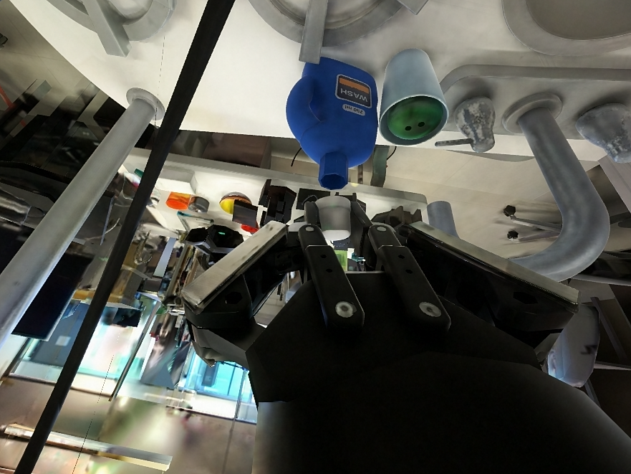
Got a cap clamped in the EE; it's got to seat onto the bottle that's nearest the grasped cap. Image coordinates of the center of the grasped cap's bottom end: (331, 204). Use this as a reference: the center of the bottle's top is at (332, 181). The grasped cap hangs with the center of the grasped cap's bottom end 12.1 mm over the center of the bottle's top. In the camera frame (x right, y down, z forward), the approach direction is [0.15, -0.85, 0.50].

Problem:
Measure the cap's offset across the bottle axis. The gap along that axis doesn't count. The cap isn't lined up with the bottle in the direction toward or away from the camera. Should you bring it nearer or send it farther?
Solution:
Nearer

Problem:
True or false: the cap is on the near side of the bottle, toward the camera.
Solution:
False

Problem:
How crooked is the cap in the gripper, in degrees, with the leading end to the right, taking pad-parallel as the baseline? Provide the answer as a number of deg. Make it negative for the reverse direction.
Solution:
+1

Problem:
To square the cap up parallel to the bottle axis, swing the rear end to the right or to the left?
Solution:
Left

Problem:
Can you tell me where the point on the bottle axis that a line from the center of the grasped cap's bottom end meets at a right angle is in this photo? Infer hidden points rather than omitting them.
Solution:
(331, 196)

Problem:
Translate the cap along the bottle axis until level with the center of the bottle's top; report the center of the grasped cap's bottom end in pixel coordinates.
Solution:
(332, 190)

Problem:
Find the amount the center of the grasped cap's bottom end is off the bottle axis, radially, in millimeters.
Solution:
10 mm
